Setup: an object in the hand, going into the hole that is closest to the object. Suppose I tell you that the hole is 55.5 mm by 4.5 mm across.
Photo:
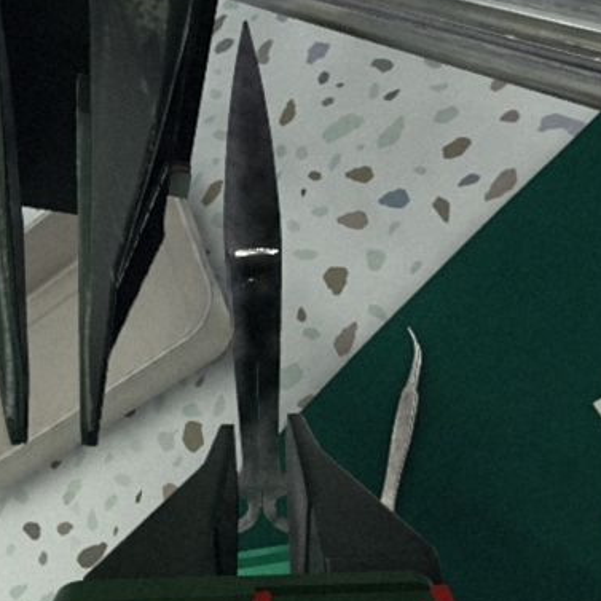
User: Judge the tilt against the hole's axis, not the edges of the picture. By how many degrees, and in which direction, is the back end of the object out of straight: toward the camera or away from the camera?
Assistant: 6.2°, away from the camera
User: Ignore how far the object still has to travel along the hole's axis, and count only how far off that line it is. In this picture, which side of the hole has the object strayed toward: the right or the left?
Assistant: It has strayed toward the right.
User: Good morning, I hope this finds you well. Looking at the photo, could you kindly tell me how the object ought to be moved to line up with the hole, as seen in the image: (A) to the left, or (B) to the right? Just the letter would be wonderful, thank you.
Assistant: A
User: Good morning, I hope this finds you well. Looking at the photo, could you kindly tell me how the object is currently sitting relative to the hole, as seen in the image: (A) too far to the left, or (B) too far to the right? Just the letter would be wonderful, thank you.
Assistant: B
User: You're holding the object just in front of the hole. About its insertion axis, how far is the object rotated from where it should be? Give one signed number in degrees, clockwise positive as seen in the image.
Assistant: +8.3°
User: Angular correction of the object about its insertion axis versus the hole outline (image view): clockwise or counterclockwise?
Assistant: counterclockwise
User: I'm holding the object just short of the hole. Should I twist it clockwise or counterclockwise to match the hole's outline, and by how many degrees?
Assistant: Counterclockwise, 8.3 degrees.
